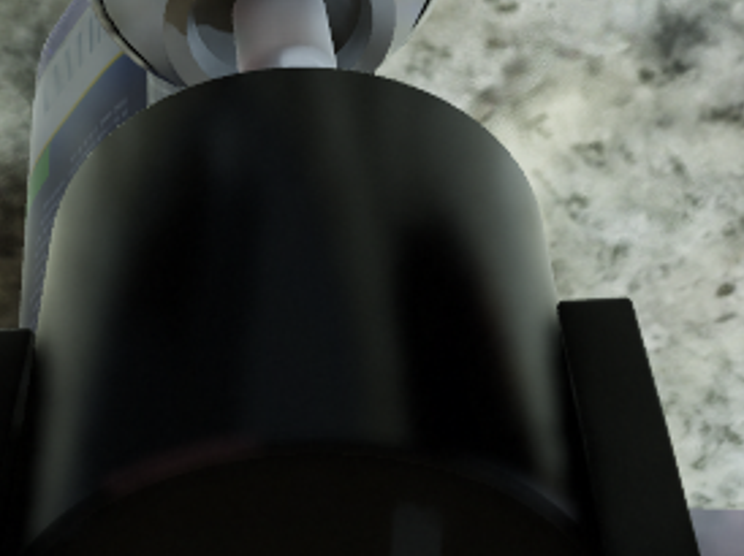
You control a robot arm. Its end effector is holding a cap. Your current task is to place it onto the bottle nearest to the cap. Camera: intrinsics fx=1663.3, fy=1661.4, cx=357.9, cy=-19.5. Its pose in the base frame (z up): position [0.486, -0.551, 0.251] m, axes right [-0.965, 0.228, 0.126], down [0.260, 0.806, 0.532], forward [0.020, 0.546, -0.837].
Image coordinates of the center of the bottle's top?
(290, 88)
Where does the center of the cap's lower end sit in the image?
(299, 262)
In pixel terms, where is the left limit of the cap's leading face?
(55, 286)
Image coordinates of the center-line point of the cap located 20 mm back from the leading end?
(302, 408)
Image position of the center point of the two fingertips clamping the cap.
(306, 378)
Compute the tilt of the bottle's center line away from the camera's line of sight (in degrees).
36
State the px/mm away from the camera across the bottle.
6.7
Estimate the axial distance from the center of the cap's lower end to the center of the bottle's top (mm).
31.5
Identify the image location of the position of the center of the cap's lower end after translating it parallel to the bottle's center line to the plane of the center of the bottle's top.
(274, 86)
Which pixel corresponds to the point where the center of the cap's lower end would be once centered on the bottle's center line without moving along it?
(318, 264)
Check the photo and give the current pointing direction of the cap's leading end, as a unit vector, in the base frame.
[-0.09, -0.01, -1.00]
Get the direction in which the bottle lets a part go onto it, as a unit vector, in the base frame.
[0.00, 0.00, -1.00]
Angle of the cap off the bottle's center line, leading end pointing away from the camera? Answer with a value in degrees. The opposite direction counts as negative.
-1
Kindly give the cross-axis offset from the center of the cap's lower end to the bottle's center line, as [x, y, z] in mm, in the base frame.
[-1.8, 1.0, 0.0]
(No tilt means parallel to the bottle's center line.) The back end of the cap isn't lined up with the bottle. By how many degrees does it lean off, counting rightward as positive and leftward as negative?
-5°
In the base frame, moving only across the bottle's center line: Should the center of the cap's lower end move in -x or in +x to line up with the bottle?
-x
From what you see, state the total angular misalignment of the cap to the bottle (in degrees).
5
